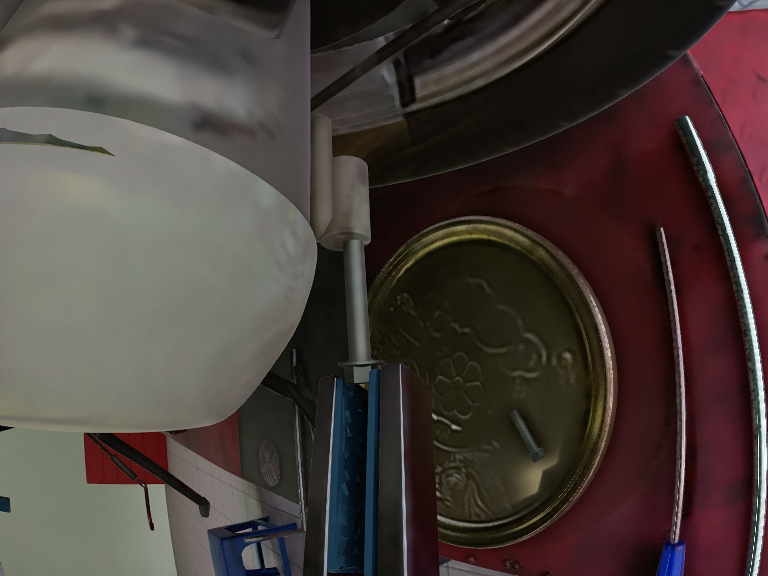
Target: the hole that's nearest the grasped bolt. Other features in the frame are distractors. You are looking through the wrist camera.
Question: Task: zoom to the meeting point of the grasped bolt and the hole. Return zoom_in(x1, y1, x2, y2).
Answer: zoom_in(280, 200, 420, 340)
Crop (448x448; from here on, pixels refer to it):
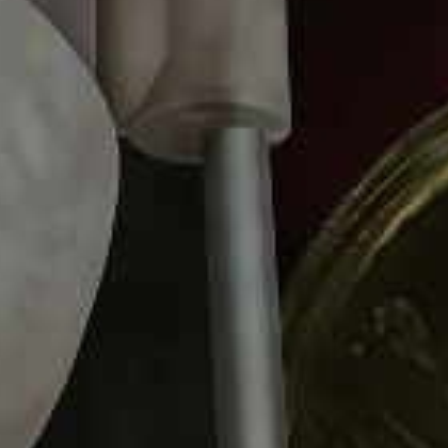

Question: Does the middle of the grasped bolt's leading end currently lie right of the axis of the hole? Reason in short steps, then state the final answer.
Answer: Leading end at [234, 132], hole at [209, 135]
Gap along the axis ≈ 0.9 mm
Pushed straight in, it lands at [233, 122]
Its miss has a component of 25.3 px right
Scale that way ≈ 11.03 px/mm
Offset = 25.3 / 11.03 = 2.3 mm
So: yes

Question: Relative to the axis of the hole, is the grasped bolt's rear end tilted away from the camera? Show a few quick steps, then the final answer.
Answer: If it were straight, the grasped bolt would be seen about 67° from end-on
It's seen about 71° from end-on
Its rear end leans 71 - 67 = 4° away from the camera, so its leading end points toward the camera
So: yes

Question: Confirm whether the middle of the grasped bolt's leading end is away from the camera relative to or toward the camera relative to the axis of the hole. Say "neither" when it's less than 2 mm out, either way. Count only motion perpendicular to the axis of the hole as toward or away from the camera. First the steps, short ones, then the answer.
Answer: Leading end at [234, 132], hole at [209, 135]
Gap along the axis ≈ 0.9 mm
Pushed straight in, it lands at [233, 122]
Its miss has a component of 12.2 px toward the camera
Scale that way ≈ 4.28 px/mm
Offset = 12.2 / 4.28 = 2.9 mm
So: toward

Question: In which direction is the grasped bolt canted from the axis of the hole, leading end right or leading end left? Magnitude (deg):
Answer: left, 1°

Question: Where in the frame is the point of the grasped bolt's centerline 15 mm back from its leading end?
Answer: [243, 296]

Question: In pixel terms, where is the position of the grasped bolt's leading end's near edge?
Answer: [234, 120]

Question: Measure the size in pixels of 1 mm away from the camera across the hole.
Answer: 4.2

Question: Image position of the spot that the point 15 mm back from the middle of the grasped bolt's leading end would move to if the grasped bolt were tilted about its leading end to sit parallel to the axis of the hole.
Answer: [241, 293]
